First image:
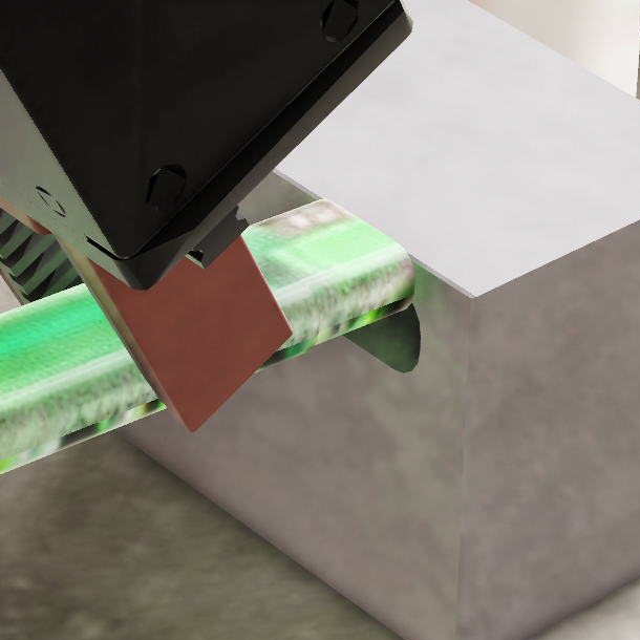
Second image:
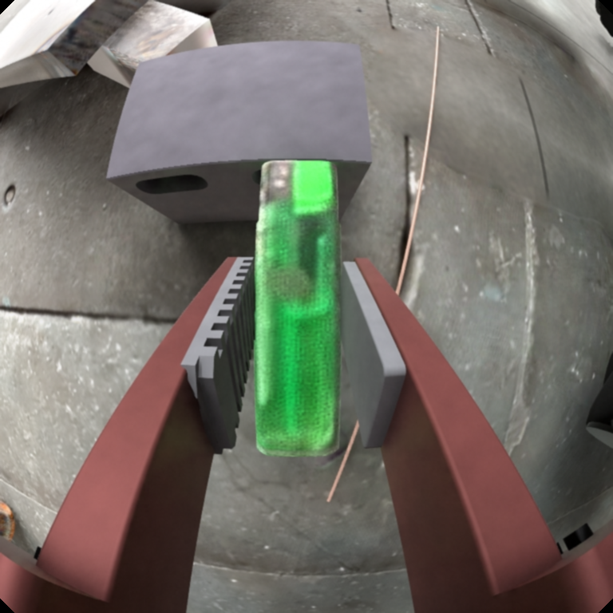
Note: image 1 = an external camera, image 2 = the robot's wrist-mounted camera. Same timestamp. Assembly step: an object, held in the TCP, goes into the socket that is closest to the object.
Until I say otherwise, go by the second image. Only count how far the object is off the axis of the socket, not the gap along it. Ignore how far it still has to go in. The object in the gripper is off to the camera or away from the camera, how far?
To the camera, 9.9 mm.

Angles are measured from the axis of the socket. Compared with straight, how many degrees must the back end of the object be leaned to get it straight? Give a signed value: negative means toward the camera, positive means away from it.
+4°

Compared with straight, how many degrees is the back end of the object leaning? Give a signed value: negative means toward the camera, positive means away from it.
-4°

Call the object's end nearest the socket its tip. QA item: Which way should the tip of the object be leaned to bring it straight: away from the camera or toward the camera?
The tip should be leaned 4° toward the camera.

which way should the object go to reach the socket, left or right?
left

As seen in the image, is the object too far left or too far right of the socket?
Too far right

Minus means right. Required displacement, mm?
2.0 mm
